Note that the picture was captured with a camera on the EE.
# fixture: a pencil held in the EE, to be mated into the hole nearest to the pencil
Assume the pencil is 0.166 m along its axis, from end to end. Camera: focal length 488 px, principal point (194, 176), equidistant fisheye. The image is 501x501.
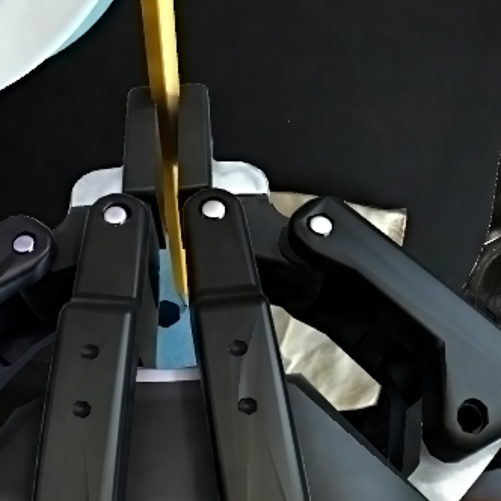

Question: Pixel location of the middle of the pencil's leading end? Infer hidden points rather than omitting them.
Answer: (186, 306)
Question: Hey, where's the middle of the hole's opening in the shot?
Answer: (165, 313)
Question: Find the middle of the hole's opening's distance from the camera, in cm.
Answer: 19.1 cm
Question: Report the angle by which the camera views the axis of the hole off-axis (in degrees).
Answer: 26 deg
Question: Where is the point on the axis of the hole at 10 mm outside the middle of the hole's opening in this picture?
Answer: (162, 302)
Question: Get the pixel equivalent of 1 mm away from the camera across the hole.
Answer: 2.3
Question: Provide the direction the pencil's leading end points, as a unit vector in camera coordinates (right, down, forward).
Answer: [0.04, 0.75, 0.66]
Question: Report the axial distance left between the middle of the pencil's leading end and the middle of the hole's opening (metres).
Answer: 0.0004 m
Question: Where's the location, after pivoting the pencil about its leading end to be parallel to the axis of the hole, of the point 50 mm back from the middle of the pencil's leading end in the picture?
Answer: (175, 233)
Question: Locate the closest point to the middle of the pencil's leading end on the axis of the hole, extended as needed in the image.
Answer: (165, 313)
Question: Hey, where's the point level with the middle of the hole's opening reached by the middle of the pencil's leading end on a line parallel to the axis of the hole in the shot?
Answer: (186, 306)
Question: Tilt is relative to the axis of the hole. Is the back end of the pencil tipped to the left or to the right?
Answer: right
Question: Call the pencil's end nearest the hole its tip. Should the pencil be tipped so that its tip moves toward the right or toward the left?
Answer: Its tip should move toward the right.
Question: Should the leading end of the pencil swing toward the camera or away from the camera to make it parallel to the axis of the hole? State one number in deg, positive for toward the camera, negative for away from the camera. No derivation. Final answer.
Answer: -7
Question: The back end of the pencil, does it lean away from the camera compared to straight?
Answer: Yes
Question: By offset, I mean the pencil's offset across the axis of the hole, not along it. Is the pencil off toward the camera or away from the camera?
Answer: away from the camera
